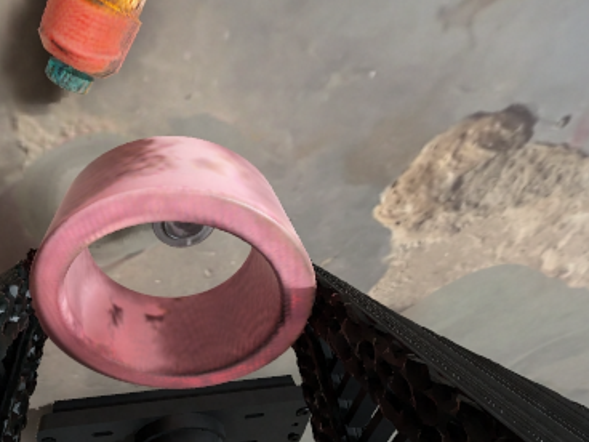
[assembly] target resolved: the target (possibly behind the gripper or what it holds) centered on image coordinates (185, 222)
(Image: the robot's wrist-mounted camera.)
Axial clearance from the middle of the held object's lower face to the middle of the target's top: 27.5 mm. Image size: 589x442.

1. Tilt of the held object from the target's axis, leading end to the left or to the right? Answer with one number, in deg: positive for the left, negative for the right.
-8.0
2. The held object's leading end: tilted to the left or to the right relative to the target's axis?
right
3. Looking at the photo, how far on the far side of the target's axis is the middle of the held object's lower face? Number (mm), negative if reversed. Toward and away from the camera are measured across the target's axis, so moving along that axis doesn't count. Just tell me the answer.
-16.7
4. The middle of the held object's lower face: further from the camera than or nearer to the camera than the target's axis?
nearer
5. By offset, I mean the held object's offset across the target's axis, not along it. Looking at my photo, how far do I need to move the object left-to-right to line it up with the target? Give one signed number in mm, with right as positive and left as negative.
+7.3 mm
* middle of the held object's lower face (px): (168, 237)
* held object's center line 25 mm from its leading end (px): (169, 298)
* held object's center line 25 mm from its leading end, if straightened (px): (182, 297)
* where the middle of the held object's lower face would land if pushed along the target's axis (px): (158, 194)
